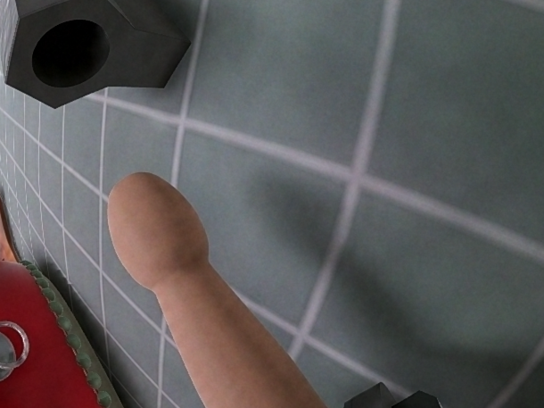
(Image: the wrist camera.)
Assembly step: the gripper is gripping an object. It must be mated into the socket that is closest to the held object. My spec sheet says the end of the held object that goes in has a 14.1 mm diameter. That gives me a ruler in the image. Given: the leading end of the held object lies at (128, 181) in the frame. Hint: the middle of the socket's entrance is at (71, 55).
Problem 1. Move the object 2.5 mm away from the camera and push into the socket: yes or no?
No. That move goes the wrong way. Shift the object 2.5 mm toward the camera. Then slide it straight in.
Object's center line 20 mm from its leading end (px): (187, 287)
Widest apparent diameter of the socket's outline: 83 px
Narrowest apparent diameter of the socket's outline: 62 px
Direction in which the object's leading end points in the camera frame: [-0.52, -0.78, 0.33]
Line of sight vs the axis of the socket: 37 degrees
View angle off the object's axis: 61 degrees
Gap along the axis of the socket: 33.8 mm
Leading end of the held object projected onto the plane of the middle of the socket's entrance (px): (73, 63)
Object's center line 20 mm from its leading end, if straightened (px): (186, 288)
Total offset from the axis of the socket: 2.5 mm
